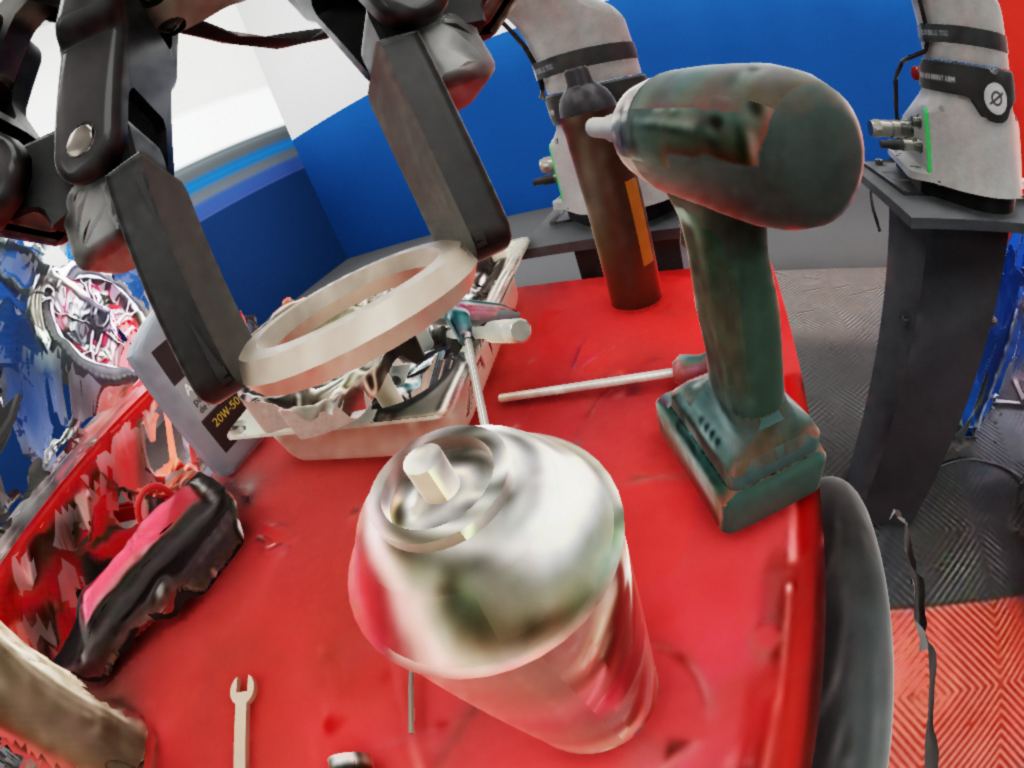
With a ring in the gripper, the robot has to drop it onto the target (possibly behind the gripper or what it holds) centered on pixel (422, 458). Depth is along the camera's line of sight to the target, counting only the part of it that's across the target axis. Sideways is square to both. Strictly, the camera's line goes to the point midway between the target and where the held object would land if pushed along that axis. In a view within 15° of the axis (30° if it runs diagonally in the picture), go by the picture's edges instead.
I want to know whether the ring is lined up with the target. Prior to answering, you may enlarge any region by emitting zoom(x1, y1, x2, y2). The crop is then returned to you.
zoom(250, 190, 620, 560)
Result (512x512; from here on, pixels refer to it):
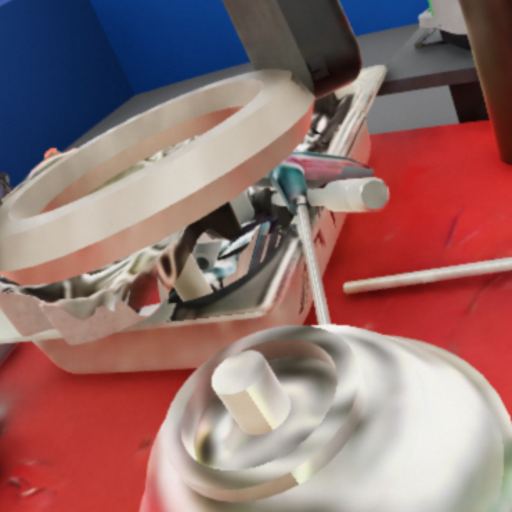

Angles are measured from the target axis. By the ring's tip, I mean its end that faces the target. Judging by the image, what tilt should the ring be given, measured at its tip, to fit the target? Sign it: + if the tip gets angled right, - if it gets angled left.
1.8°

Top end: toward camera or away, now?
away

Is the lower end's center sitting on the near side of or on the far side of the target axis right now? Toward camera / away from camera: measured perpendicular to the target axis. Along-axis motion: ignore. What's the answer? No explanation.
Far side

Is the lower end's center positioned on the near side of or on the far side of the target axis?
Far side
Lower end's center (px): (153, 184)
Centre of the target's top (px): (238, 371)
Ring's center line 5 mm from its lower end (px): (134, 145)
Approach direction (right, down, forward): [0.32, 0.77, 0.55]
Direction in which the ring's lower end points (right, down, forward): [0.33, 0.81, 0.48]
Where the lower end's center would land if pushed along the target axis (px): (252, 357)
